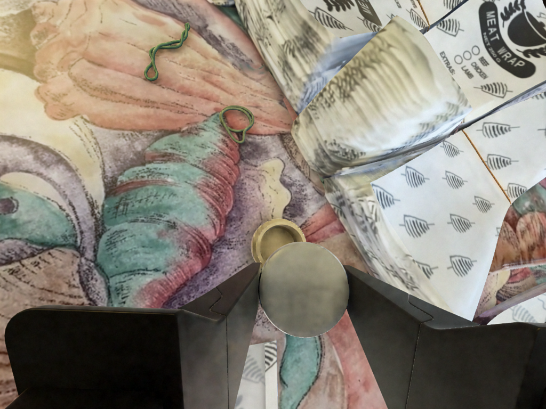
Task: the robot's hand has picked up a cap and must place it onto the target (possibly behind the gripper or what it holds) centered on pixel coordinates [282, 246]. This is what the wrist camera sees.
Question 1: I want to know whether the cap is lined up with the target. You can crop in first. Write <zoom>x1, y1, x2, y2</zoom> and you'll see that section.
<zoom>190, 180, 370, 360</zoom>
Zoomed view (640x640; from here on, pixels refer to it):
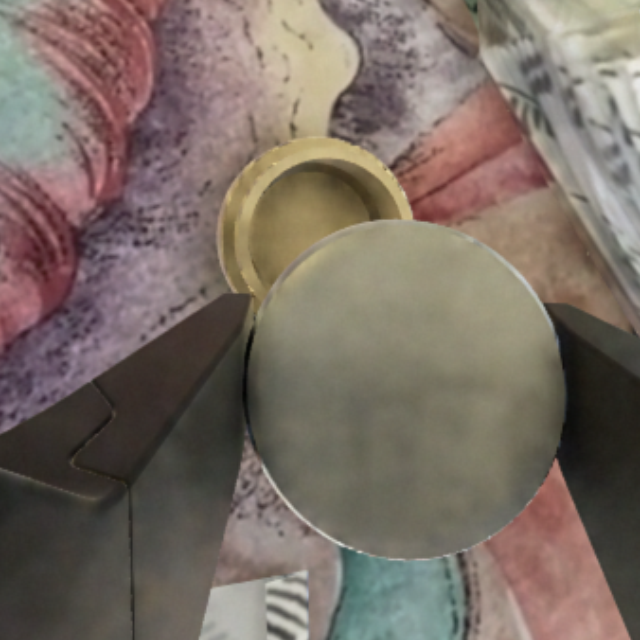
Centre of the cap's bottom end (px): (397, 372)
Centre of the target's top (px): (327, 237)
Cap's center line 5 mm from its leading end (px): (401, 381)
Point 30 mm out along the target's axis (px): (371, 245)
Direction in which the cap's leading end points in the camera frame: [0.02, 0.17, 0.99]
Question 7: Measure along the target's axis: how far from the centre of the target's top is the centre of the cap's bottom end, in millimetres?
Hard to tell when looking along the axis: probably 34 to 49 mm. A side view would settle it.
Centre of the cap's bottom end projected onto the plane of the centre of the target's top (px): (330, 325)
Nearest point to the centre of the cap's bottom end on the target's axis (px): (391, 249)
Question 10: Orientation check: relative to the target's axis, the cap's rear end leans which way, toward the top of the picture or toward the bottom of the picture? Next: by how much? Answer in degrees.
0°
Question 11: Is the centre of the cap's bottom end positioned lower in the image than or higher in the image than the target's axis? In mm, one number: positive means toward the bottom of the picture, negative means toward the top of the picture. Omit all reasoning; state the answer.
15.7
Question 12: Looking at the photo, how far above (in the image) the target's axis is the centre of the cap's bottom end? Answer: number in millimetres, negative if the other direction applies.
-15.7
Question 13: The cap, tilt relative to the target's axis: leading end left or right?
Right
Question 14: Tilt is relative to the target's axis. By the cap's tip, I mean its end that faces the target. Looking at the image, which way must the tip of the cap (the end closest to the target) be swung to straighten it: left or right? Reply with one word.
left
